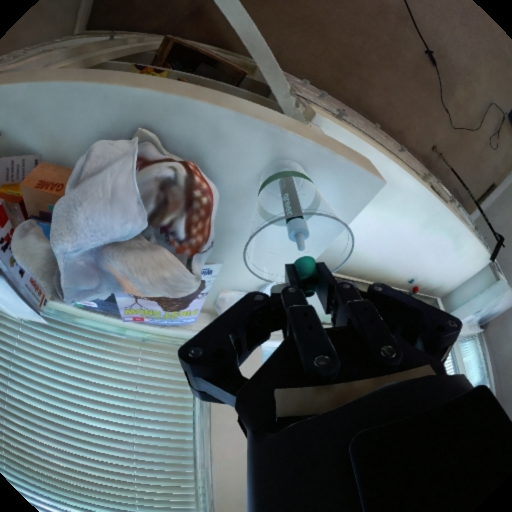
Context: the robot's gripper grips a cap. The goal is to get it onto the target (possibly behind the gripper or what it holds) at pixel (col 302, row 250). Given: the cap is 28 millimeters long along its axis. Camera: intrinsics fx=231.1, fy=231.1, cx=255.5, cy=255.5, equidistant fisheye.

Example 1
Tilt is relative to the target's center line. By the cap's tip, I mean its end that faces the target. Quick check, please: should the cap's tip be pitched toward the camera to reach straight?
Yes
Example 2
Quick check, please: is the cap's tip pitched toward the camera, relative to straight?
No
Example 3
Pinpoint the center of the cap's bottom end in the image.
(304, 263)
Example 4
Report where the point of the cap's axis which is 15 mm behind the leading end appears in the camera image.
(306, 279)
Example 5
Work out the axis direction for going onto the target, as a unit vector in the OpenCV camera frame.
[-0.04, -0.79, 0.61]
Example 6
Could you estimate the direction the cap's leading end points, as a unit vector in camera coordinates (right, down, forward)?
[0.03, -0.74, 0.67]
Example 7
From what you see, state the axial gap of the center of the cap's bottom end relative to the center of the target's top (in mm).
13.0
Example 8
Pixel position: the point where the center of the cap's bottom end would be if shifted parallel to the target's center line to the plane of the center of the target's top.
(301, 249)
